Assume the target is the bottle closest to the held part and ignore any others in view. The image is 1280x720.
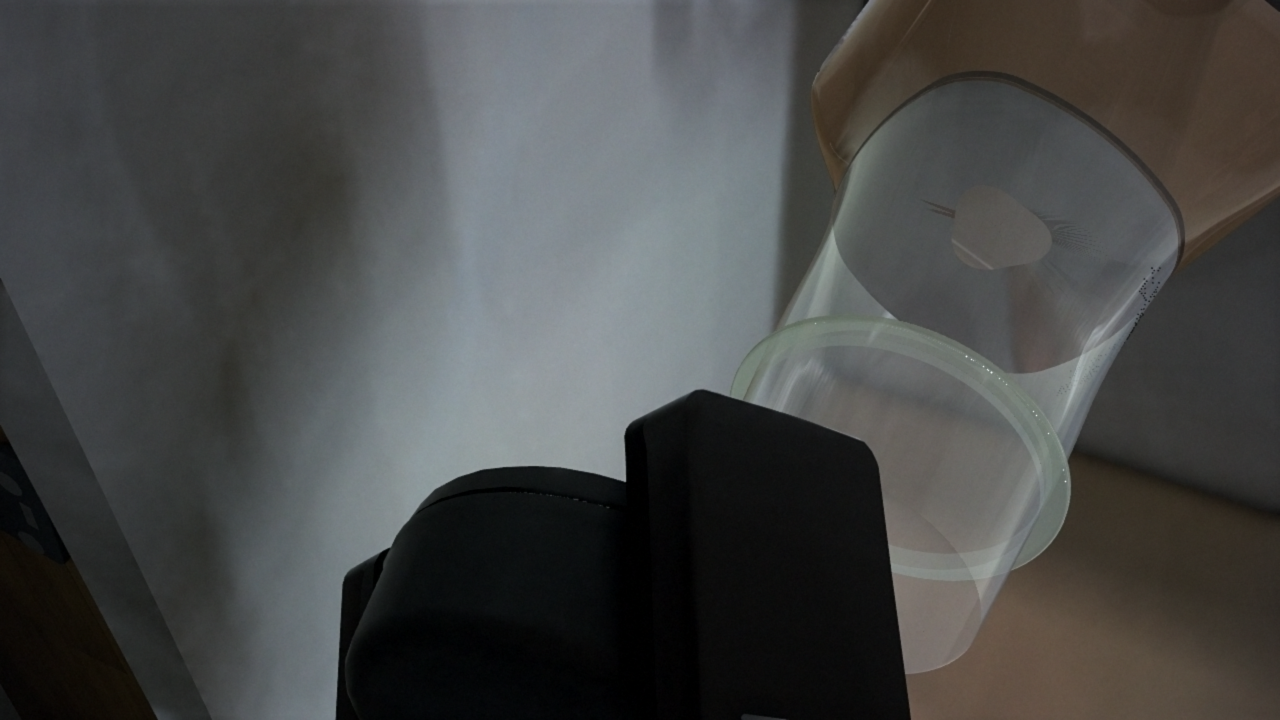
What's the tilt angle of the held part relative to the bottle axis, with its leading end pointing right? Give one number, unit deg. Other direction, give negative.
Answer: -9

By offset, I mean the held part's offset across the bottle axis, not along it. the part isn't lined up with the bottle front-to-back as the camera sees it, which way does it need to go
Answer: back, away from the camera

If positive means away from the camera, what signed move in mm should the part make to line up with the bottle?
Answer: +5.9 mm

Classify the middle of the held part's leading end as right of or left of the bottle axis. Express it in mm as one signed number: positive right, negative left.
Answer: -16.7

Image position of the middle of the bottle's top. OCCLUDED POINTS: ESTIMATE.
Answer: (828, 577)

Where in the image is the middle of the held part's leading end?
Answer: (611, 607)

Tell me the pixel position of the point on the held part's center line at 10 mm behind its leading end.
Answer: (574, 703)

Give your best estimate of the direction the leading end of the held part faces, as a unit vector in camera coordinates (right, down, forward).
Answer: [0.30, -0.70, 0.65]

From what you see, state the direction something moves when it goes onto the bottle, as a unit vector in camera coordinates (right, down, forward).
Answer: [0.45, -0.63, 0.64]

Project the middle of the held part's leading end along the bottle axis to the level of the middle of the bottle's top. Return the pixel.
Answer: (698, 465)

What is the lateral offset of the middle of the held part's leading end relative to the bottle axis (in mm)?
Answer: 17.8
